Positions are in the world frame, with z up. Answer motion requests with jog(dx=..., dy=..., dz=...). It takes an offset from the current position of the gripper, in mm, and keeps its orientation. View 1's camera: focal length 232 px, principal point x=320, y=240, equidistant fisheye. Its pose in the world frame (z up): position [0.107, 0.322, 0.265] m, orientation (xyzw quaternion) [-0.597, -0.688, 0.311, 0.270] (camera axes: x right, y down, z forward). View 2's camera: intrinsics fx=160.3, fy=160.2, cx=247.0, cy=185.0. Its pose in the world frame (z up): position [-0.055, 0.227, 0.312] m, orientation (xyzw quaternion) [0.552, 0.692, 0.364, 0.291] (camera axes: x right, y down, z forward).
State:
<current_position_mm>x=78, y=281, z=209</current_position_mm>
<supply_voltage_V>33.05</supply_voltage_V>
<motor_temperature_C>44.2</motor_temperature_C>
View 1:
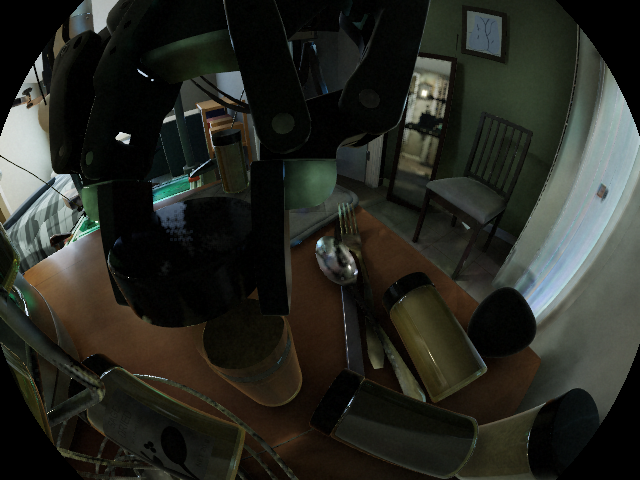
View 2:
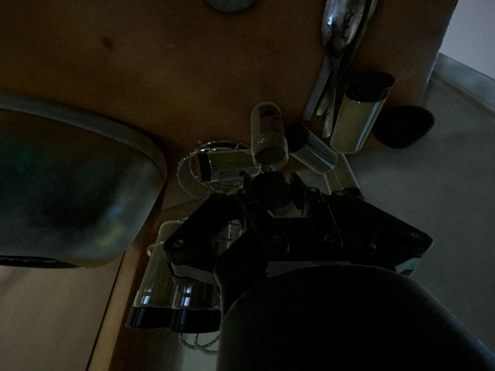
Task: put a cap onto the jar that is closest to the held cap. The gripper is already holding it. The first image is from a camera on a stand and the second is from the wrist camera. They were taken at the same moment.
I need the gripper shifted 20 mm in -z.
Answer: jog(dx=0, dy=0, dz=-20)
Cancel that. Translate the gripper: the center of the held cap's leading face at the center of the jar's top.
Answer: jog(dx=-3, dy=2, dz=-45)
